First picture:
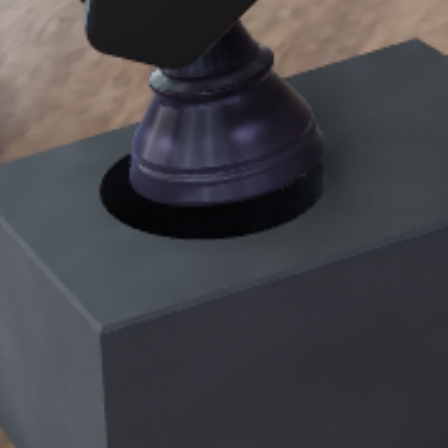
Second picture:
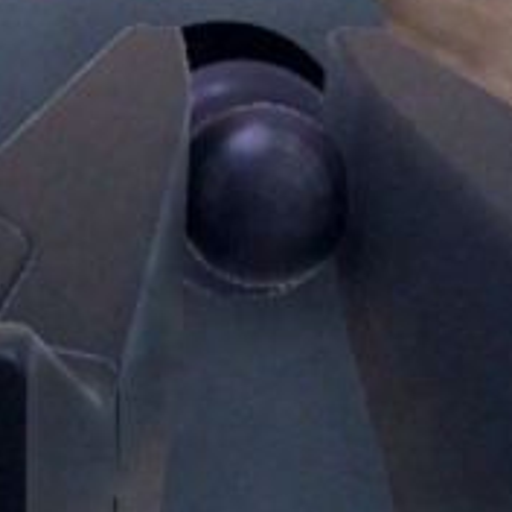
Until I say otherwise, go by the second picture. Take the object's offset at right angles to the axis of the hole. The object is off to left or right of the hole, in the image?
Right

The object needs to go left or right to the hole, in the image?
Left

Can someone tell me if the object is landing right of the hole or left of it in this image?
It's landing right of it.

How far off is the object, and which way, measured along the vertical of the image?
1.8 mm toward the bottom

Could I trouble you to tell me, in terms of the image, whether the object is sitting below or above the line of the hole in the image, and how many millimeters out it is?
Below, 1.8 mm

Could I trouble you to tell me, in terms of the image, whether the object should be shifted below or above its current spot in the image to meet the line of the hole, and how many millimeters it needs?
Above, 1.8 mm

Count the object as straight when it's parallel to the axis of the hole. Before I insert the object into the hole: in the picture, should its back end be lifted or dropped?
Dropped

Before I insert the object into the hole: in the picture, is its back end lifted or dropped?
Lifted

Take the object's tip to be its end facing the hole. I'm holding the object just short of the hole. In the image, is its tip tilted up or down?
Down

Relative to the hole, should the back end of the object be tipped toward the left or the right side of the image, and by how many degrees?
Toward the left side, 4 degrees

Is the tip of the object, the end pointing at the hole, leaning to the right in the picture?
No

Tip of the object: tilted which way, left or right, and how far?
4° to the left
